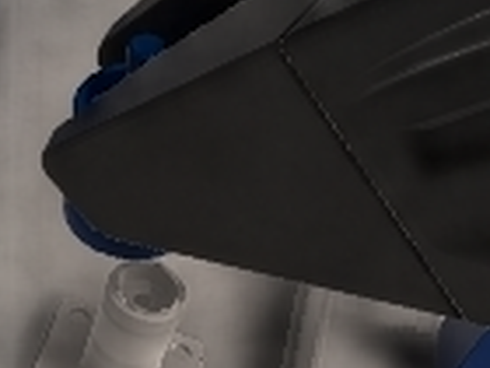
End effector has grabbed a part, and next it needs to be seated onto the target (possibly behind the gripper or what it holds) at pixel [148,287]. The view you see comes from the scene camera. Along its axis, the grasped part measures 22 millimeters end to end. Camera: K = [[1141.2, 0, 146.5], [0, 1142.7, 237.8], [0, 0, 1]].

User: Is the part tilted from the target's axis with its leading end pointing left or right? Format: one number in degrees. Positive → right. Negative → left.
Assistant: 9
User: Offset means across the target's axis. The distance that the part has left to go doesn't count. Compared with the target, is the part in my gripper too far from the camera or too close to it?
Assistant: It's too far from the camera.
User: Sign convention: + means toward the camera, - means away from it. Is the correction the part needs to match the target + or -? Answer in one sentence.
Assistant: The correction is +.
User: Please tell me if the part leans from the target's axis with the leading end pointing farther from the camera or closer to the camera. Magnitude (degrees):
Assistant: 3 deg farther
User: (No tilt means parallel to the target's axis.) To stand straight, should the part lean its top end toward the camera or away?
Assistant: away
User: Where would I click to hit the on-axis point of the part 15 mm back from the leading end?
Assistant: (142,100)
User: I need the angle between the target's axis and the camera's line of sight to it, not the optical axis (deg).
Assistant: 43
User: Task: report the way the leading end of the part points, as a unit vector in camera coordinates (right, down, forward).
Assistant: [-0.08, 0.68, 0.73]
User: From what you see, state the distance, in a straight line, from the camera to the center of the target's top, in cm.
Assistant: 11.6 cm
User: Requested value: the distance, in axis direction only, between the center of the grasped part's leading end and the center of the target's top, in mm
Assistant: 3
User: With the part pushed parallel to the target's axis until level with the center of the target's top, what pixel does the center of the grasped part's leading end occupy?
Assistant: (124,233)
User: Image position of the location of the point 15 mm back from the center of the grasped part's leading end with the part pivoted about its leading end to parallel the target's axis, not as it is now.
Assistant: (168,102)
